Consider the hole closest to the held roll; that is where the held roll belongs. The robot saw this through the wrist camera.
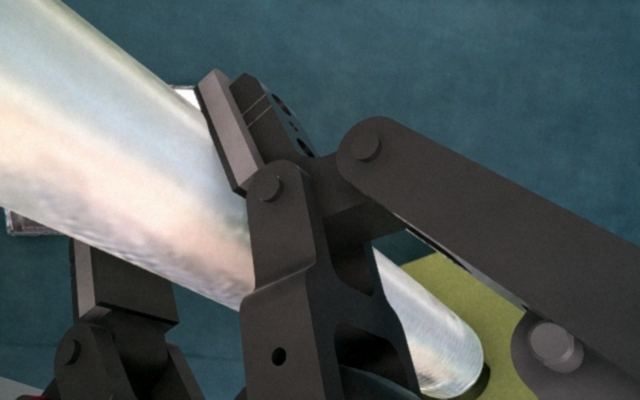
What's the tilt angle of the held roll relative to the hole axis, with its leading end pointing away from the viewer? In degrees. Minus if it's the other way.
1
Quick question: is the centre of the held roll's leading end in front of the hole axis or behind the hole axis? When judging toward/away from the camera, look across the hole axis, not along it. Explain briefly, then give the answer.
Leading end at (445, 358), hole at (446, 366)
Gap along the axis ≈ 5.8 mm
Pushed straight in, it lands at (447, 363)
Its miss has a component of 3.0 px away from the viewer
Scale that way ≈ 2.22 px/mm
Offset = 3.0 / 2.22 = 1.4 mm
So: behind
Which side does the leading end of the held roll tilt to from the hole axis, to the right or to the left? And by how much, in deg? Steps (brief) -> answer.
Leading end at (445, 358)
50 mm back along its center line: (392, 326)
If it were straight, that would be at (423, 308)
The difference has a component of 35.1 px to the left
At about 2.68 px/mm, that's 35.1 / 2.68 = 13.1 mm
Its back end leans asin(13.1 / 50) = 15° that way, so its leading end points to the right
So: 15 degrees right
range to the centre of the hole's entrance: 25.0 cm
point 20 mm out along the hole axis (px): (438, 349)
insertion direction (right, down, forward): [0.34, 0.60, 0.73]
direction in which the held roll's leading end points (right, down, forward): [0.57, 0.45, 0.69]
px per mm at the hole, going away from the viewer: 2.2
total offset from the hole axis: 1.9 mm
